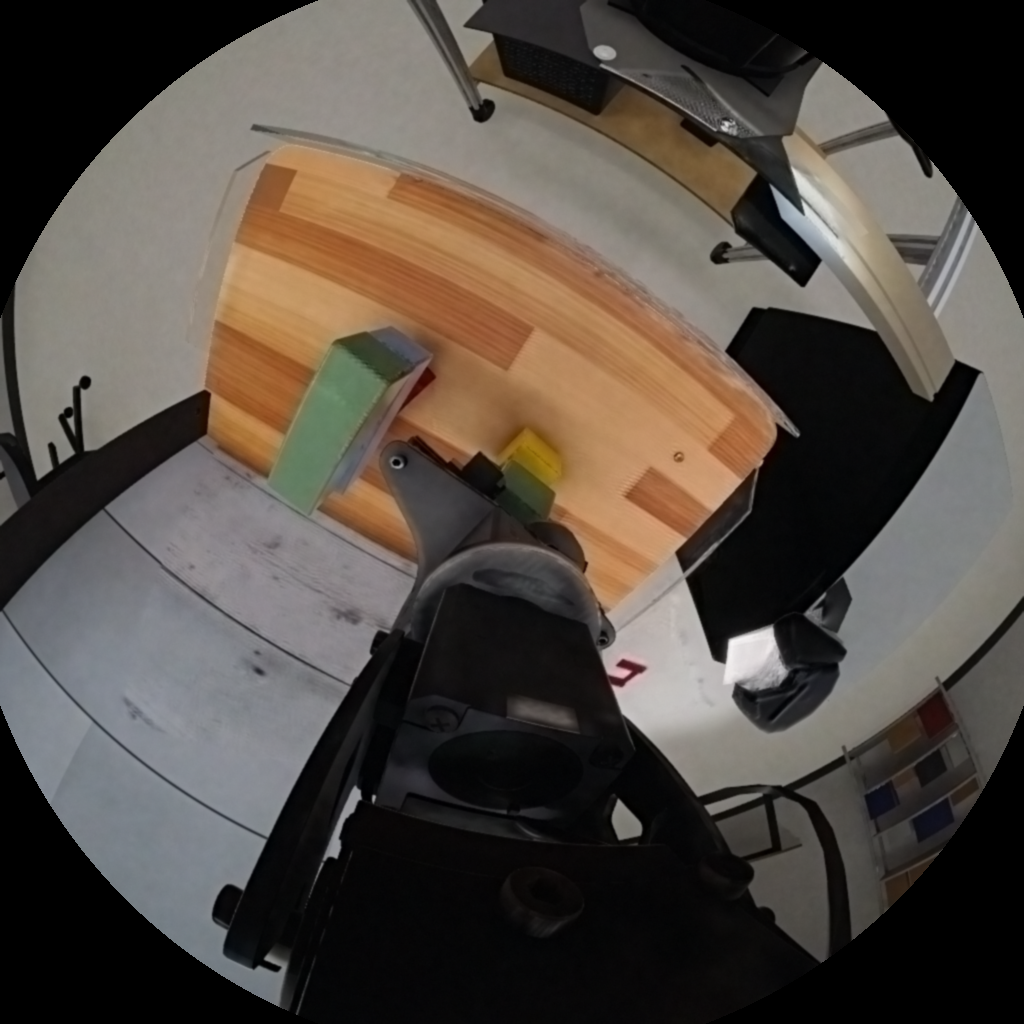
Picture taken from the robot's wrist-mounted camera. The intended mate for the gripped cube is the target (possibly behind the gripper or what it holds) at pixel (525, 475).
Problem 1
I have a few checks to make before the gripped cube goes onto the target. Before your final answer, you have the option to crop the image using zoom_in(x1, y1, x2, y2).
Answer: zoom_in(440, 380, 620, 560)
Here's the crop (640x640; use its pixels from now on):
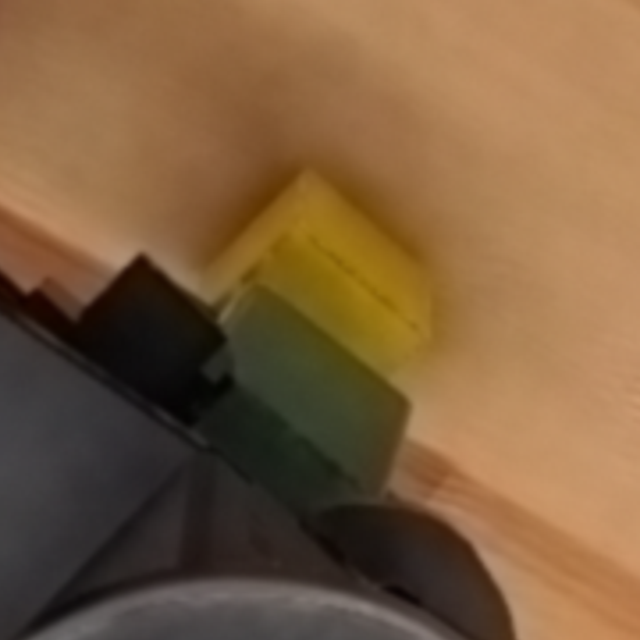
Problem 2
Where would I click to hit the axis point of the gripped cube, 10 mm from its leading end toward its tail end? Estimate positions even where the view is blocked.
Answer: (258,440)
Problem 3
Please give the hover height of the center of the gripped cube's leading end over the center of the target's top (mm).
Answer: 29.4
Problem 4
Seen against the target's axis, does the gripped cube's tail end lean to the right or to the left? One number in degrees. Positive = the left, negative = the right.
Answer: 9
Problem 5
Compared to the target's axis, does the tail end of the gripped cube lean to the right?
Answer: No
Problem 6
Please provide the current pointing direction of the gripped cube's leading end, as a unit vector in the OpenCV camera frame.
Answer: [0.24, -0.49, 0.84]
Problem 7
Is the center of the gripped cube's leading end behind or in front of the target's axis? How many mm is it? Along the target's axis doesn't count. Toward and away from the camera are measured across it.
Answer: 4.2 mm in front
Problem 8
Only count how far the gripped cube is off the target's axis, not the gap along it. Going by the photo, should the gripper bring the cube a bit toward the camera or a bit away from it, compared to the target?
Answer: A bit away from the camera, 4.2 mm.
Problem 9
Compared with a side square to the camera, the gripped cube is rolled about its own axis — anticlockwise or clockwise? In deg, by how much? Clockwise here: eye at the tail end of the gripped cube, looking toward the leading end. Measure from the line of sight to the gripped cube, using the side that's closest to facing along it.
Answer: 13° clockwise
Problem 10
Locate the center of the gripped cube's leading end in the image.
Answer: (275,407)
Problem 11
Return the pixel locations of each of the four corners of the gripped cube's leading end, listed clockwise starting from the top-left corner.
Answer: (257,270), (419,402), (291,531), (139,412)
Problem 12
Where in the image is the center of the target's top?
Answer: (304,340)
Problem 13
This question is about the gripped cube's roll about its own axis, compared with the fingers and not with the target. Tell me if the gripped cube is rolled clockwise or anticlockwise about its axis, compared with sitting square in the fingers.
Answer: Anticlockwise
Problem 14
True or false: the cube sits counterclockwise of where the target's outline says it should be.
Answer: True.
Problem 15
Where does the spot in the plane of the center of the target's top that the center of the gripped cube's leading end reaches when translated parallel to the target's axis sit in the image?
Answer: (291,315)
